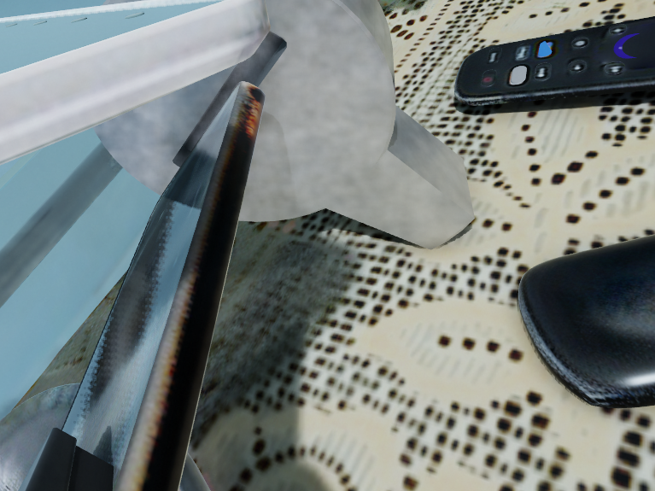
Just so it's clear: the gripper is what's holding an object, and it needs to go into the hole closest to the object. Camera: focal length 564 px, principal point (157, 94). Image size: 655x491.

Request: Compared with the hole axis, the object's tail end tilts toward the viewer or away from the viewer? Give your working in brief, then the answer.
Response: If it were straight, the object would be seen about 42° from end-on
It's seen about 38° from end-on
Its tail end leans 42 - 38 = 4° toward the viewer, so its leading end points away from the viewer
So: Toward
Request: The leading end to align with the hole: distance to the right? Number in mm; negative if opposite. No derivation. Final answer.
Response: 1.2
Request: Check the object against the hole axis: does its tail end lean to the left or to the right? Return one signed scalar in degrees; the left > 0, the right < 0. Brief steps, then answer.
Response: Leading end at (206, 149)
50 mm back along its center line: (175, 239)
If it were straight, that would be at (172, 246)
The difference has a component of 1.3 px to the right
At about 3.09 px/mm, that's 1.3 / 3.09 = 0.4 mm
Its tail end leans asin(0.4 / 50) = 0° that way
So: 0
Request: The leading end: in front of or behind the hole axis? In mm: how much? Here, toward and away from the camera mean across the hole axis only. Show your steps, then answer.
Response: Leading end at (206, 149), hole at (224, 109)
Gap along the axis ≈ 13.9 mm
Pushed straight in, it lands at (214, 128)
Its miss has a component of 21.2 px away from the viewer
Scale that way ≈ 1.9 px/mm
Offset = 21.2 / 1.9 = 11.2 mm
So: 11.2 mm behind
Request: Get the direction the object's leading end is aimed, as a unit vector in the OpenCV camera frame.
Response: [0.27, -0.50, 0.82]
